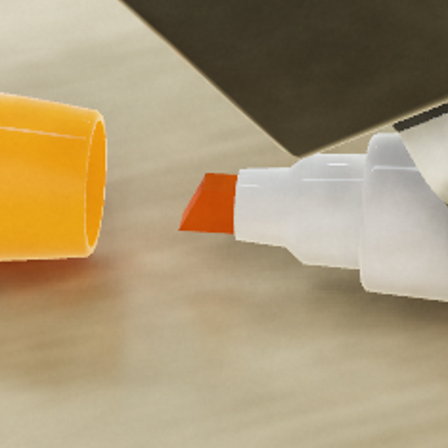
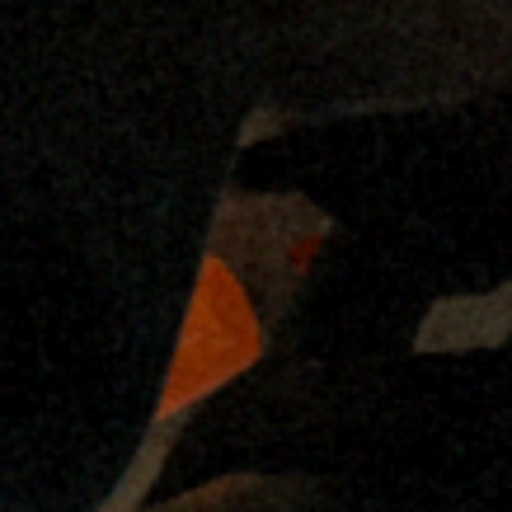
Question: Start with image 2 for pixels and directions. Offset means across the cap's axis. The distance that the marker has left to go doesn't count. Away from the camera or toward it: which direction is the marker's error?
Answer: Away from the camera.
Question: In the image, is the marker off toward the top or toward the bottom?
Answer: Top
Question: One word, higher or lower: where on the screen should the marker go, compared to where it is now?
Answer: lower
